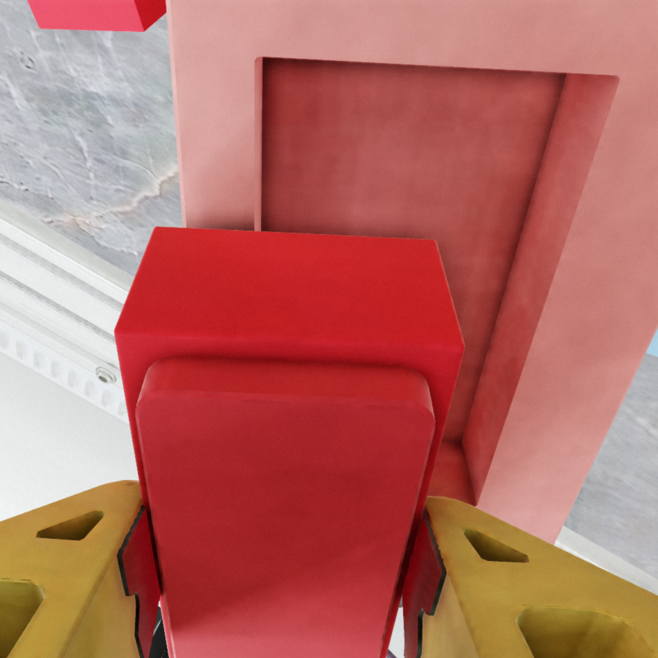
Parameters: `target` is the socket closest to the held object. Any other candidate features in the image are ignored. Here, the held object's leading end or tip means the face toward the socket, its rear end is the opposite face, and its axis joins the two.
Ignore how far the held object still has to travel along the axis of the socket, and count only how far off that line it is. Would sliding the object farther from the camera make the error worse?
Yes

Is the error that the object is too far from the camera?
Yes

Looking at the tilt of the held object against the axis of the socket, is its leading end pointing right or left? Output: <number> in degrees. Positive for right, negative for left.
+0.4

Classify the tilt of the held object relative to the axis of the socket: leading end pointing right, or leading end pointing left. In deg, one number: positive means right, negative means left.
+0.4

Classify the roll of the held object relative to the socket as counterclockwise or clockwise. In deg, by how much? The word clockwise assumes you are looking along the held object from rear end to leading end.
0.1° counterclockwise

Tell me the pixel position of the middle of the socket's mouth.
(393, 338)

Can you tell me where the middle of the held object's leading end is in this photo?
(287, 433)

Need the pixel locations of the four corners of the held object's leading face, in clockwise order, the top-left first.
(153, 225), (437, 239), (373, 566), (189, 559)

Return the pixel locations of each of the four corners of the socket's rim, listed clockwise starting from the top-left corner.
(254, 56), (621, 75), (476, 506), (254, 498)

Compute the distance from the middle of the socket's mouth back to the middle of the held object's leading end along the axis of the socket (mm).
5

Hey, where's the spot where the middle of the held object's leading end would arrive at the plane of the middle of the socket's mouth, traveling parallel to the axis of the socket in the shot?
(288, 410)
